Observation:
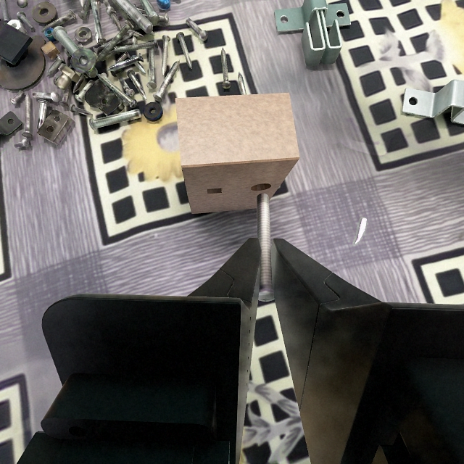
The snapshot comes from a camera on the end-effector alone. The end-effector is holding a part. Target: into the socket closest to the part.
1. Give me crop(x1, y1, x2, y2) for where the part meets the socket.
crop(210, 180, 310, 280)
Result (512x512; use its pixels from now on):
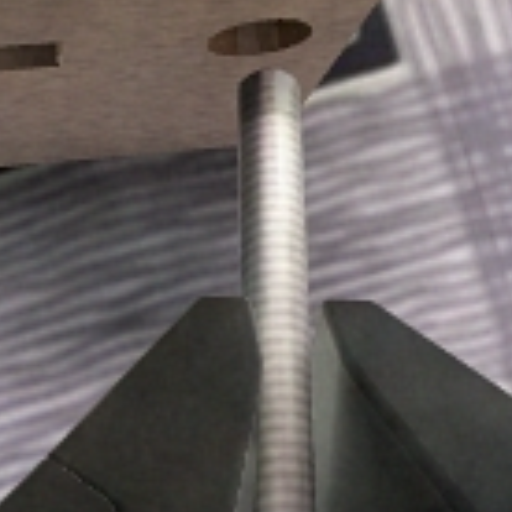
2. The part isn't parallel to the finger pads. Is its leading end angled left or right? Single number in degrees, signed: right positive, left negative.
0
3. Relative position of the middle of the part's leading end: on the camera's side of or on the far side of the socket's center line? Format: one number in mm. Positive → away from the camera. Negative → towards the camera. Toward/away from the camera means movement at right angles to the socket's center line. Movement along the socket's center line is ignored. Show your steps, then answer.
Leading end at [267, 82], socket at [259, 38]
Gap along the axis ≈ 4.2 mm
Pushed straight in, it lands at [261, 38]
Its miss has a component of 0.3 px away from the camera
Scale that way ≈ 3.48 px/mm
Offset = 0.3 / 3.48 = 0.1 mm
Answer: 0.1
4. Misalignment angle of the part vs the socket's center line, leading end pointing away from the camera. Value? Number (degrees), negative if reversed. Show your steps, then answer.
If it were straight, the part would be seen about 74° from end-on
It's seen about 51° from end-on
Its rear end leans 74 - 51 = 23° towards the camera, so its leading end points away from the camera
Answer: 23
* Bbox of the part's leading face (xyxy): [236, 62, 299, 102]
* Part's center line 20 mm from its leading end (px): [273, 273]
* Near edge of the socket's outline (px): [256, 20]
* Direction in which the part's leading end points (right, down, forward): [0.03, -0.85, 0.53]
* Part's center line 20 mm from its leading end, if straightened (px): [297, 303]
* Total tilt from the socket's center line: 23°
